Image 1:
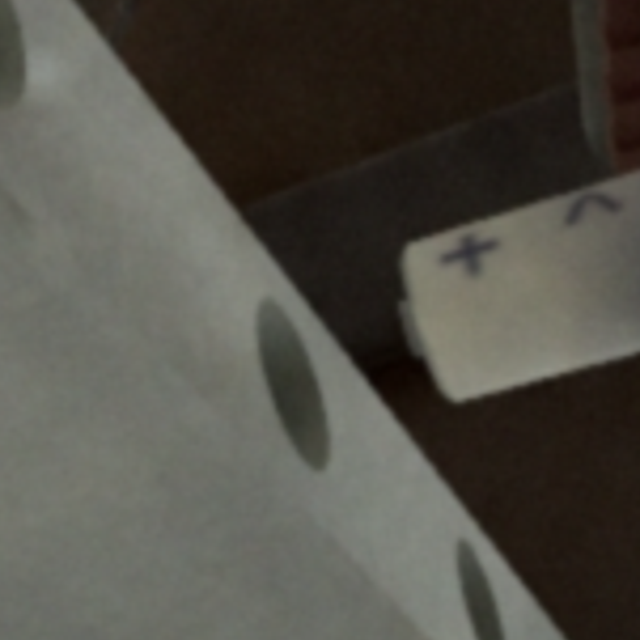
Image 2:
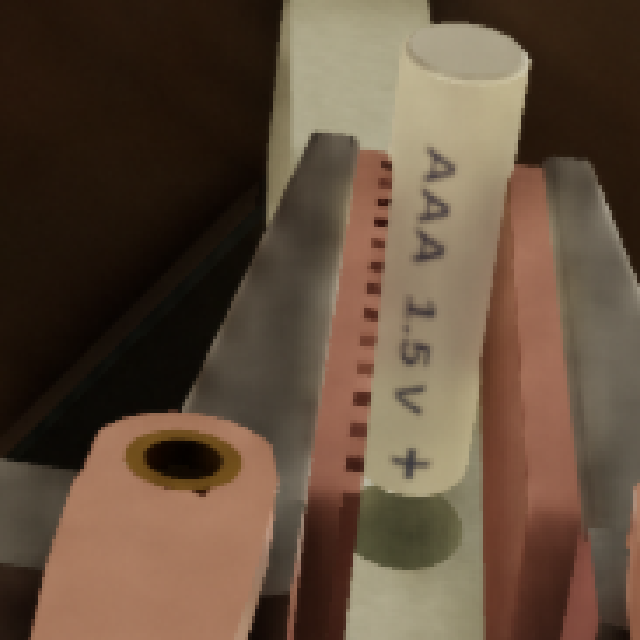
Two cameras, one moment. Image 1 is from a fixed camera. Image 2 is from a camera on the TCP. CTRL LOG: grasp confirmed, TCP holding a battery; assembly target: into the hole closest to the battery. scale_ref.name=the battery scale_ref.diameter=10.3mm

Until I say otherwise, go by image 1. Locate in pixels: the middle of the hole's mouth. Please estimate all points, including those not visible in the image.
[294, 384]
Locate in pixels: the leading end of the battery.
[408, 330]
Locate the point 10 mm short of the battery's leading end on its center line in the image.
[569, 282]
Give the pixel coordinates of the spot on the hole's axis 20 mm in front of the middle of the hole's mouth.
[600, 286]
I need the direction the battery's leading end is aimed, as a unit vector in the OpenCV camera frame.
[-0.89, 0.28, 0.37]
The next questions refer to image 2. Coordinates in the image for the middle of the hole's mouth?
[400, 525]
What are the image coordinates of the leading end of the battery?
[408, 472]
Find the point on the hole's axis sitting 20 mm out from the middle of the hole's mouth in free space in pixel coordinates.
[426, 368]
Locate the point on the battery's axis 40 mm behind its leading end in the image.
[460, 94]
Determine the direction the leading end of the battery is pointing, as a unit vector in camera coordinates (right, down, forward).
[-0.12, 0.93, 0.35]
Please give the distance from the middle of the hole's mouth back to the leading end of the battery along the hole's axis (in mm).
8.4 mm
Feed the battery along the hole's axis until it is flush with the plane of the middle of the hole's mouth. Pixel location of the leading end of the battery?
[398, 535]
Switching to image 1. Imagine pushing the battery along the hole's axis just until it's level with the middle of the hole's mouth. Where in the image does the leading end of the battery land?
[284, 370]
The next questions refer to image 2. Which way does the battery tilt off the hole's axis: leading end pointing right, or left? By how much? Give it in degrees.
Right, 1°
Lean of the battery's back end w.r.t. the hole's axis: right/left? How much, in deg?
Left, 1°
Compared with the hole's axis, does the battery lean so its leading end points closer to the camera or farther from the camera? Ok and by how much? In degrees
Closer, 3°
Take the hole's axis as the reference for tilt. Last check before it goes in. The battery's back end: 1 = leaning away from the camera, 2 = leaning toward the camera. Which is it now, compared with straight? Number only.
1
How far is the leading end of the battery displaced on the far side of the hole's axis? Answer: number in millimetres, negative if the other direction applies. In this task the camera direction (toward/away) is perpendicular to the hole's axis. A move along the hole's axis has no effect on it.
-1.5
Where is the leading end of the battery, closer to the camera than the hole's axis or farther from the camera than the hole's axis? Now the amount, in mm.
Closer, 1.5 mm
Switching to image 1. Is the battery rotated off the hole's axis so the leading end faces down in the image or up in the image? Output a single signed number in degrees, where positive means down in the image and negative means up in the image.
-1
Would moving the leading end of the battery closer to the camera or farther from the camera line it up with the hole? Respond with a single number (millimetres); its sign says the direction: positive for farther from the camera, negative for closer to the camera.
1.1
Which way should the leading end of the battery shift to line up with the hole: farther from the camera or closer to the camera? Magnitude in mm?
Farther, 1.1 mm
